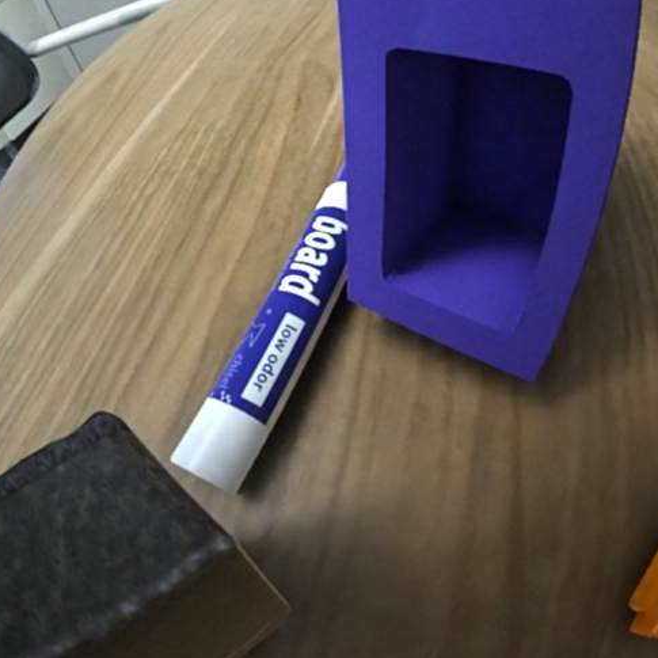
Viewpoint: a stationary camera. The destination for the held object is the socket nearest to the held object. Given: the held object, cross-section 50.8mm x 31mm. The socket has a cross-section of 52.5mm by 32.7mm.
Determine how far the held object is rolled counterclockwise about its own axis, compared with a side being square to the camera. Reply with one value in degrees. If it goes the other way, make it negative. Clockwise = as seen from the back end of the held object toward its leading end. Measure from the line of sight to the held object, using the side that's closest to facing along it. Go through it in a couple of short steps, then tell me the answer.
Across its leading end, its midline runs from (164, 478) to (275, 586)
Square to the camera, that would run from (157, 466) to (276, 588)
So it's rolled about 26° counterclockwise
=> 26
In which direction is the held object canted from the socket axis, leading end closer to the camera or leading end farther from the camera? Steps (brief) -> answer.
Leading end at (214, 529)
30 mm back along its center line: (74, 624)
If it were straight, that would be at (78, 630)
The difference has a component of 1.3 px farther from the camera
At about 1.5 px/mm, that's 1.3 / 1.5 = 0.9 mm
Its back end leans asin(0.9 / 30) = 2° that way, so its leading end points closer to the camera
=> Closer
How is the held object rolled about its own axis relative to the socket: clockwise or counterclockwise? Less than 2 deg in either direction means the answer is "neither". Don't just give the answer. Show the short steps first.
Across its leading end, its midline runs from (164, 478) to (275, 586)
Matched to the socket, that would run from (162, 474) to (277, 587)
So it's rolled about 5° counterclockwise
=> Counterclockwise
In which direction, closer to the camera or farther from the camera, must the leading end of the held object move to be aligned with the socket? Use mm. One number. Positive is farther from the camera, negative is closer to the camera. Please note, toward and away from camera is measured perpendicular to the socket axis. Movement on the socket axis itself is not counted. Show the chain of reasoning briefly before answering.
Leading end at (214, 529), socket at (461, 204)
Gap along the axis ≈ 61.4 mm
Pushed straight in, it lands at (413, 321)
Its miss has a component of 120.5 px farther from the camera
Scale that way ≈ 3.54 px/mm
Offset = 120.5 / 3.54 = 34.0 mm
=> -34.0
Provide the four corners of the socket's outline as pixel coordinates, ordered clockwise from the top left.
(383, 45), (577, 78), (514, 337), (380, 280)
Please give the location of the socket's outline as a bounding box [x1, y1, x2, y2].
[380, 45, 577, 337]
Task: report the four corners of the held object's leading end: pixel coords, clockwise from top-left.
(111, 402), (239, 540), (296, 610), (201, 524)
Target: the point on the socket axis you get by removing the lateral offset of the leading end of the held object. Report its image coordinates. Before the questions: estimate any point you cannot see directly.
(193, 478)
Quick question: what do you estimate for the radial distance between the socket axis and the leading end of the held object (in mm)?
34.7
